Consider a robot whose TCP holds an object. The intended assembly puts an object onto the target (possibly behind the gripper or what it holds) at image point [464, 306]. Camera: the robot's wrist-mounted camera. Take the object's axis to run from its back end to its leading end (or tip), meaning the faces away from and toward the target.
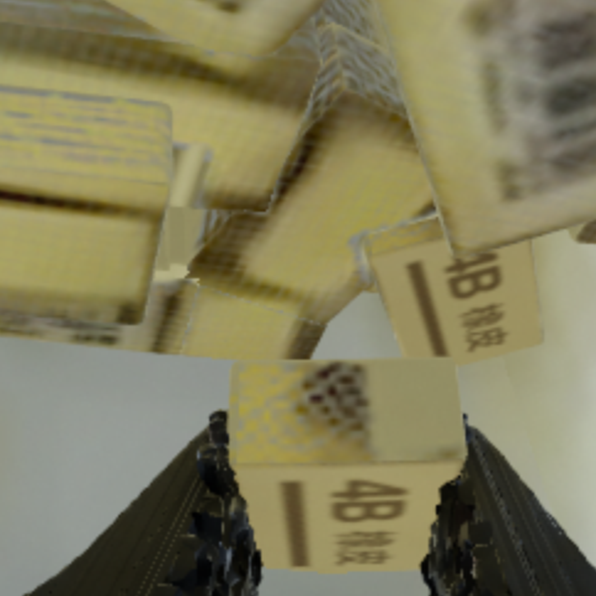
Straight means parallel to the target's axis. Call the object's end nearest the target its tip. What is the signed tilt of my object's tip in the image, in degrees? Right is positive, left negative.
7°
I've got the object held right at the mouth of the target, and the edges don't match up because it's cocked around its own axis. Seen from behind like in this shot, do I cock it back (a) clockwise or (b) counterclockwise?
b
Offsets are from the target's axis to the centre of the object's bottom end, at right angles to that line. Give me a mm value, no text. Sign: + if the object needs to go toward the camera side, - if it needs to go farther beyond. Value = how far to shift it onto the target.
-2.2
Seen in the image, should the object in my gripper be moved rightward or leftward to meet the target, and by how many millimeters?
Rightward, 16.3 mm
